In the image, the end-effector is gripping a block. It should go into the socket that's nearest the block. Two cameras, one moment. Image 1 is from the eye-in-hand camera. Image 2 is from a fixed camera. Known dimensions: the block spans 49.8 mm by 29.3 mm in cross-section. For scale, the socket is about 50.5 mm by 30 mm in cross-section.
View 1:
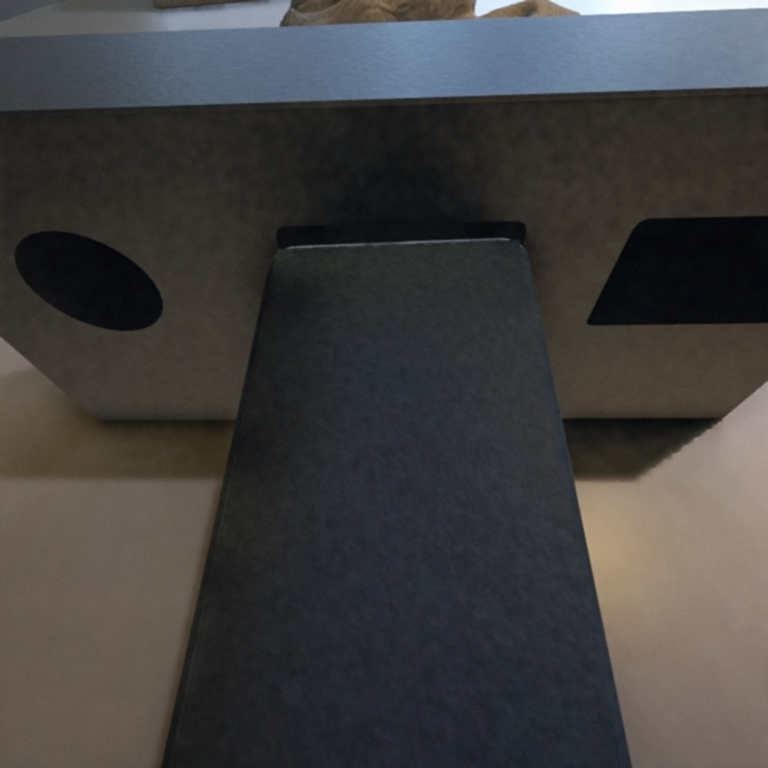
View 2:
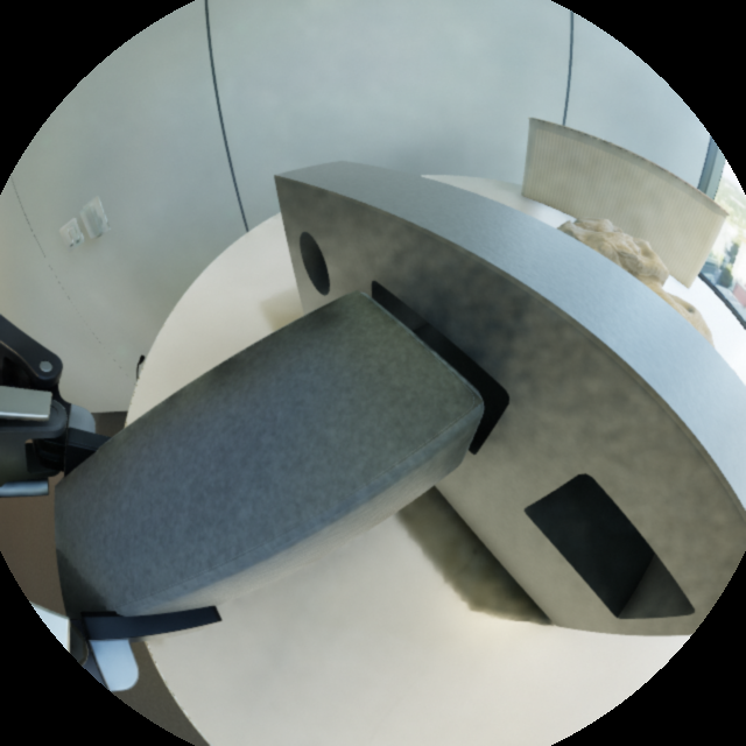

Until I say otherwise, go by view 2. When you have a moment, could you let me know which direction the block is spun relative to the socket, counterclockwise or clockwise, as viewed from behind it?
Counterclockwise
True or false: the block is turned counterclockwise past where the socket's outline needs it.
True
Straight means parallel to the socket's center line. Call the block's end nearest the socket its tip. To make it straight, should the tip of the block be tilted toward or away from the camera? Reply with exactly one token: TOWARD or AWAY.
AWAY
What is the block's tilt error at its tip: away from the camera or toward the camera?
The tip is off by 5° toward the camera.
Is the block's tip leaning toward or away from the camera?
It's leaning toward the camera.
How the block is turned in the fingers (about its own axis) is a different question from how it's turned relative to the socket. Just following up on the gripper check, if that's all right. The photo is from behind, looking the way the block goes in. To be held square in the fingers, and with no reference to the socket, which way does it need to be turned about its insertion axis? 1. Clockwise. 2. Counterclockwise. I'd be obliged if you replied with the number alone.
1
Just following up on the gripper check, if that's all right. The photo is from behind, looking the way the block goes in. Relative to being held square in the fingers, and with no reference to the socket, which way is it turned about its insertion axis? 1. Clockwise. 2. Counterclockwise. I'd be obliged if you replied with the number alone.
2
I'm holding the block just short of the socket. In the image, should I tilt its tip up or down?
Down
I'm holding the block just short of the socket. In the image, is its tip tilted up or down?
Up
